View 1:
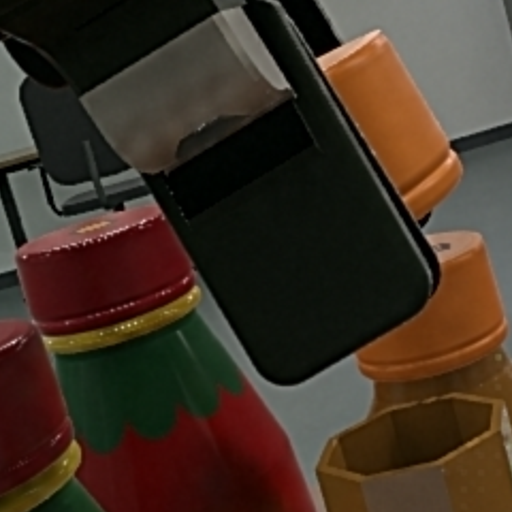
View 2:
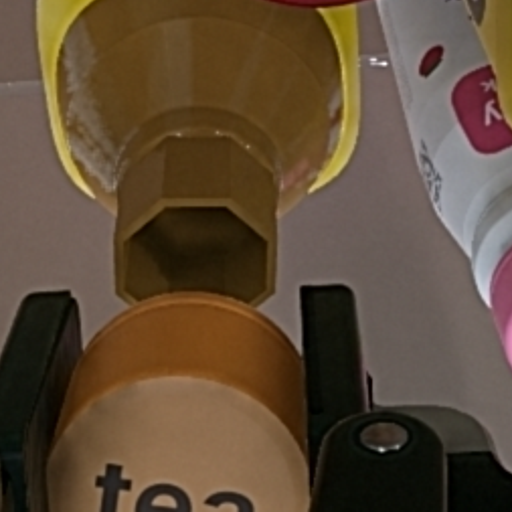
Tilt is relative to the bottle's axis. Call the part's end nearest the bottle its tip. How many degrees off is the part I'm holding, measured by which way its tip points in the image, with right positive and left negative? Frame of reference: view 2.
3°

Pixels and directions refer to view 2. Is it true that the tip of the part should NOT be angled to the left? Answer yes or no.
no

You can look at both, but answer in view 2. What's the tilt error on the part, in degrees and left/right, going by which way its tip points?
3° right

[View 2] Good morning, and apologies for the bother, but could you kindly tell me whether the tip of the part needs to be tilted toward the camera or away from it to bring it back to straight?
Toward

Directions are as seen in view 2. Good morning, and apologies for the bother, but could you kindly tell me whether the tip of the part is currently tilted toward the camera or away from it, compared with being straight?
Away

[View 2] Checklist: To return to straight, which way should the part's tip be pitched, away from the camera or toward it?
The tip should be pitched 14° toward the camera.
